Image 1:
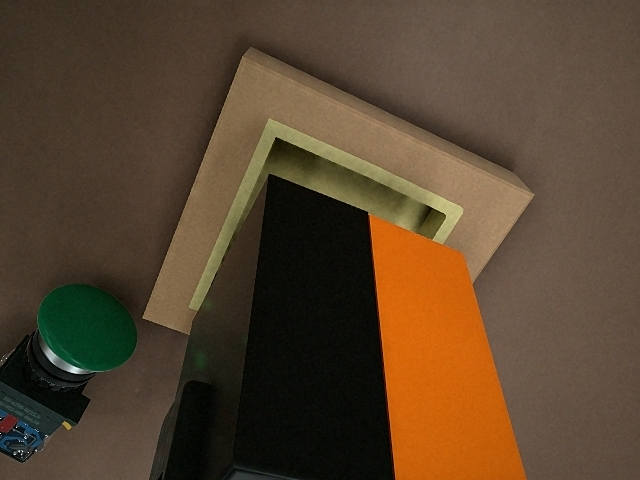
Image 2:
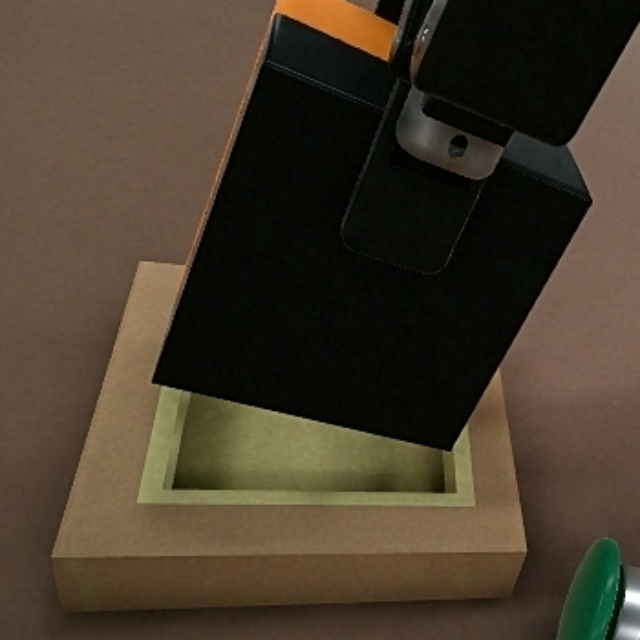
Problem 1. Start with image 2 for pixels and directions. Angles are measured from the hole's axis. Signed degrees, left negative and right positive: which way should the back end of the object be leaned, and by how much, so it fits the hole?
-14°
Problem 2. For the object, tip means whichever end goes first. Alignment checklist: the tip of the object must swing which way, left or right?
right
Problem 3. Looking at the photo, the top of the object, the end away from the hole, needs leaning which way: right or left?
left
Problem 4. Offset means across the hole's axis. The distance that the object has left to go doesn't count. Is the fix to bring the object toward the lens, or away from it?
Away from the lens, 2.0 mm.
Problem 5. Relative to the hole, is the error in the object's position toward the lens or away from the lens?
Toward the lens
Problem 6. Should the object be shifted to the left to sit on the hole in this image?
No
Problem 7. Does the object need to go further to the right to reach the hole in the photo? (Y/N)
Y
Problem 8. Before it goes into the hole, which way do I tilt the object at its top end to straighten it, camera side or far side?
Camera side
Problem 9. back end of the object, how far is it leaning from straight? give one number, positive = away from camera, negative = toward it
+7°
